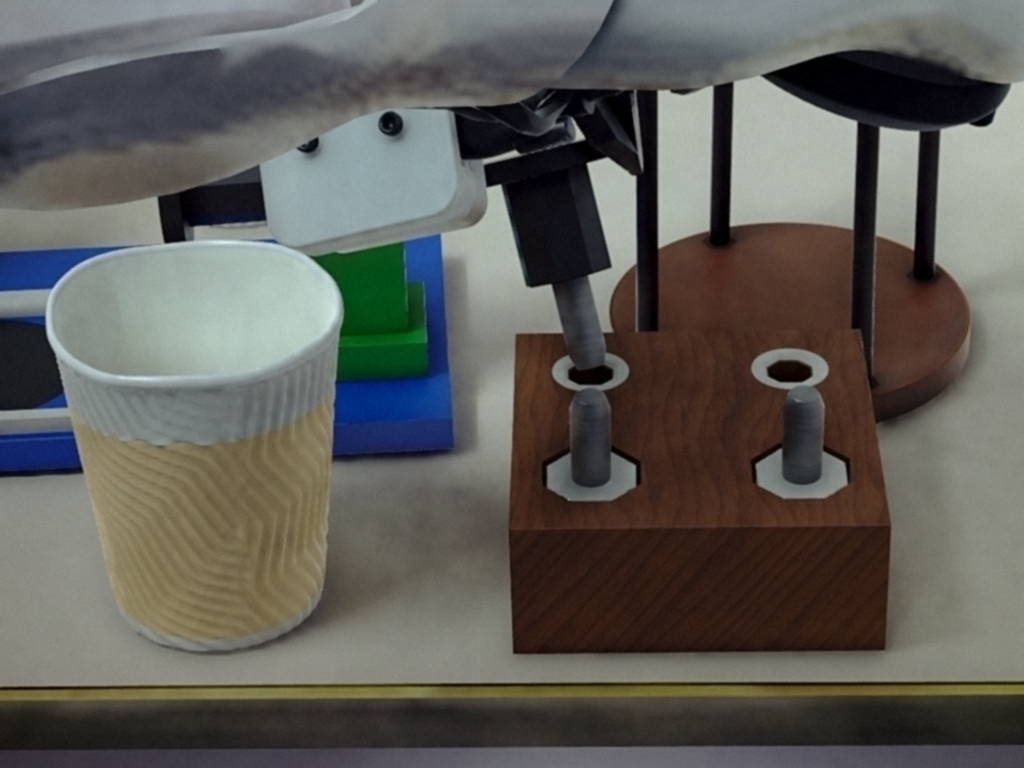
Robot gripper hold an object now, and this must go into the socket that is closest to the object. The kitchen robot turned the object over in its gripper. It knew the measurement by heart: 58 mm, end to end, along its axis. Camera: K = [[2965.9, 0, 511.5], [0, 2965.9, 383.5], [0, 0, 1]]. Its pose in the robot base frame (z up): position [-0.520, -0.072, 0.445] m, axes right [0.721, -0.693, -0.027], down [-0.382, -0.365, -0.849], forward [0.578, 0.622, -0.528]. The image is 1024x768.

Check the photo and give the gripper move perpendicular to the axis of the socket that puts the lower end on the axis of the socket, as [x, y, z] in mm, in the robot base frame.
[1.2, 1.4, 0.0]
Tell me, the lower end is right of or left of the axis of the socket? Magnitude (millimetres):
0.2 mm right
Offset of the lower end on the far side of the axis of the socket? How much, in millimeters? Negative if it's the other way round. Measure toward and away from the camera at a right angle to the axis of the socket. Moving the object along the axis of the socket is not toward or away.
-1.9
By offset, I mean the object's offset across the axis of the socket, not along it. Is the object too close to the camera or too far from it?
Too close
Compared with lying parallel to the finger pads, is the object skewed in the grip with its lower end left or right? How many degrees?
1.2 deg left
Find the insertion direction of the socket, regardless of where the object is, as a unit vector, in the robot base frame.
[0.00, 0.00, -1.00]
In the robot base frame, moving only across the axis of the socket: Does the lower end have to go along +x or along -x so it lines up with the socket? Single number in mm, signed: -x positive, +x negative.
-1.2
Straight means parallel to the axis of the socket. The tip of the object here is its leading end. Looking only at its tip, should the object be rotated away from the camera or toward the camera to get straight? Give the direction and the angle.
Away from the camera, 26.4°
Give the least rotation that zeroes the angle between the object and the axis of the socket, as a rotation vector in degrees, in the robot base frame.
[28, -9, 0]
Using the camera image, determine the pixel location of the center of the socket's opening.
(590, 371)
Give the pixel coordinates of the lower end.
(591, 367)
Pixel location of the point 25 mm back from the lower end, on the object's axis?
(568, 273)
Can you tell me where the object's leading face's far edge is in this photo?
(592, 365)
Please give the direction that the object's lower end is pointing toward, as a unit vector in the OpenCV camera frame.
[0.24, 0.97, 0.09]
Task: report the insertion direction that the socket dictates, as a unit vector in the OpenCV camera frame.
[0.03, 0.85, 0.53]
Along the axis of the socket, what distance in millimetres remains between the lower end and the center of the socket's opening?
2.4 mm
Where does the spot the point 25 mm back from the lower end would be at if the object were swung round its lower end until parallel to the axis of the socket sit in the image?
(589, 283)
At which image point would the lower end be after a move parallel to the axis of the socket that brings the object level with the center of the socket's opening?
(591, 374)
